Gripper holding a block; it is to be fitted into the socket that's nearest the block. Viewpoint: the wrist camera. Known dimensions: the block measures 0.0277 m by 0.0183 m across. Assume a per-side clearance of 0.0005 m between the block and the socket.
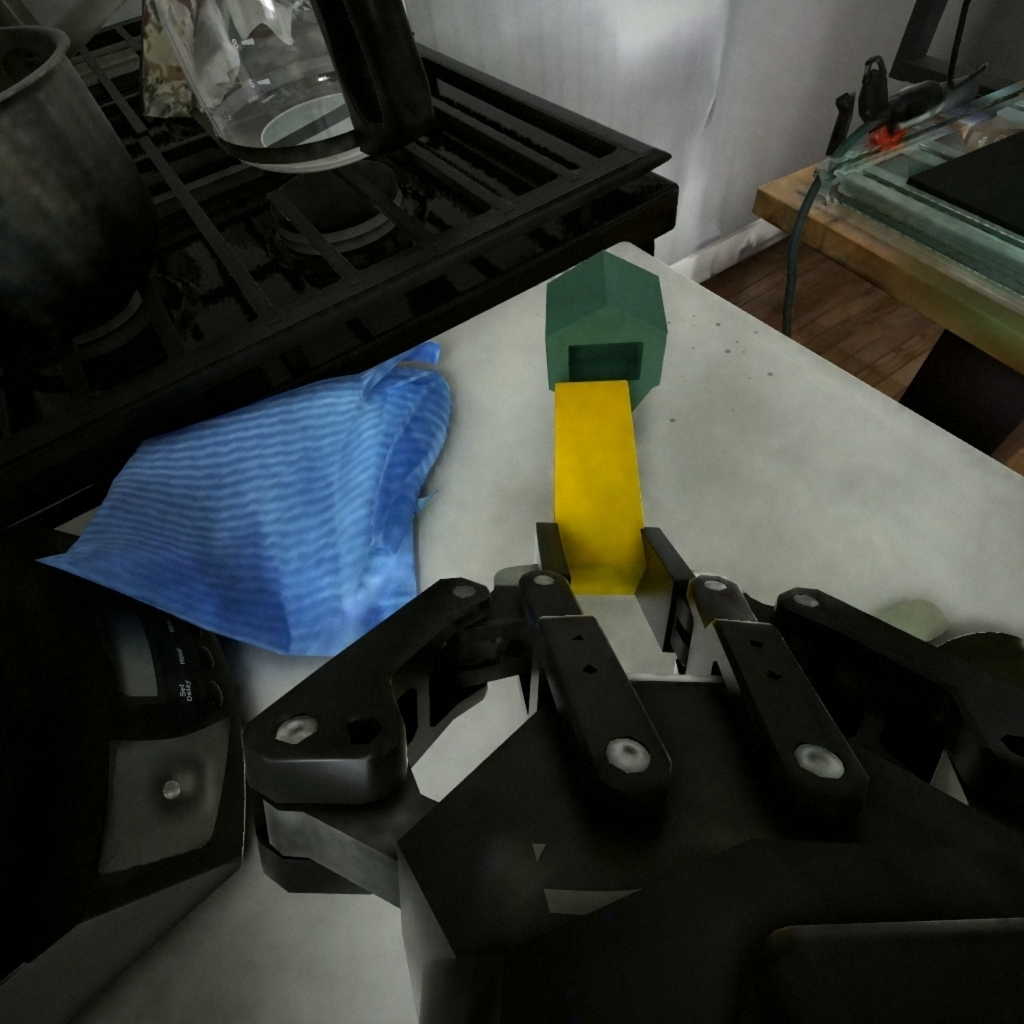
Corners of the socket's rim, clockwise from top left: (567, 345), (643, 341), (639, 380), (569, 383)
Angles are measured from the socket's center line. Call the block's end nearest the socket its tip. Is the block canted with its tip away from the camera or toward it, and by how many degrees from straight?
Tip away from the camera, 3°
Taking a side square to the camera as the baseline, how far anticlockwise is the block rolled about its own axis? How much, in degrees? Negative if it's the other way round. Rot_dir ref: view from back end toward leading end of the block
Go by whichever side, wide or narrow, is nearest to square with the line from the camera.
-3
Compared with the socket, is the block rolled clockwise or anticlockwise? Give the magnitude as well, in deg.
Clockwise, 1°
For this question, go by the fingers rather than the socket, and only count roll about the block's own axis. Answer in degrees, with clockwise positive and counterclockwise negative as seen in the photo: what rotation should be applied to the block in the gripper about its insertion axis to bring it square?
+8°
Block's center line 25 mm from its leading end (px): (593, 444)
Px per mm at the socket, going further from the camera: 2.0
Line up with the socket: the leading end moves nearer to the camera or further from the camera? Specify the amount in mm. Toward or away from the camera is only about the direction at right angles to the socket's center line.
Nearer, 7 mm
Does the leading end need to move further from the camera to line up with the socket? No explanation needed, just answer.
No
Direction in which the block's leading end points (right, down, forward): [0.05, -0.80, 0.60]
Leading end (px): (590, 398)
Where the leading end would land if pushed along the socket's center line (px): (589, 377)
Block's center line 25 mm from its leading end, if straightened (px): (592, 446)
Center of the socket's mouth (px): (604, 363)
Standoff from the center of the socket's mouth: 12 mm
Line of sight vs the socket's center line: 41°
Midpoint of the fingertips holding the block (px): (594, 554)
